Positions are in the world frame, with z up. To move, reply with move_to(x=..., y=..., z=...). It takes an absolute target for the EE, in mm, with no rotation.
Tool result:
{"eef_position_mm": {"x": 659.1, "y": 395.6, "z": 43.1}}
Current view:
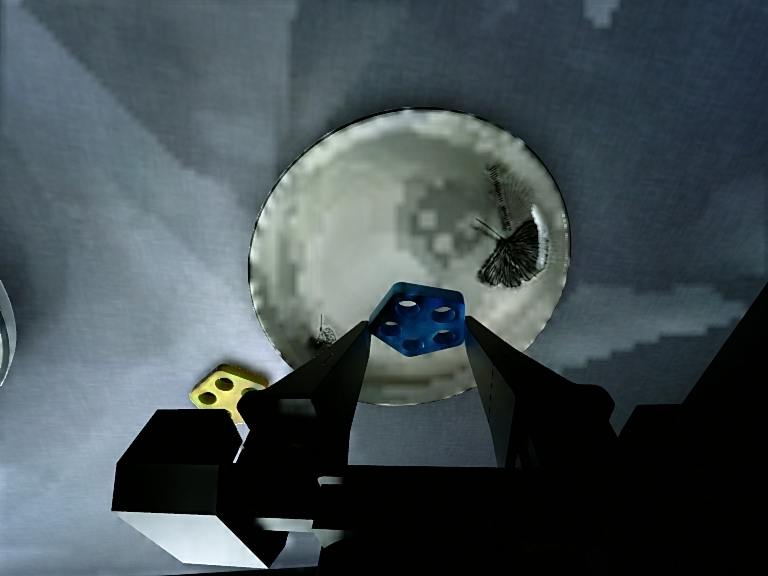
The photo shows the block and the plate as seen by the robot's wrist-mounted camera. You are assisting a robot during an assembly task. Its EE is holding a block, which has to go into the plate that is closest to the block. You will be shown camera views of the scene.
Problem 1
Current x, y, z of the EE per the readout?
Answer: {"x": 659.1, "y": 395.6, "z": 43.1}
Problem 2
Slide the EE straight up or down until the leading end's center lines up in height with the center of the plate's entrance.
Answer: move_to(x=659.1, y=395.6, z=32.9)
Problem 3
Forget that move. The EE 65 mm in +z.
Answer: move_to(x=659.1, y=395.6, z=108.1)
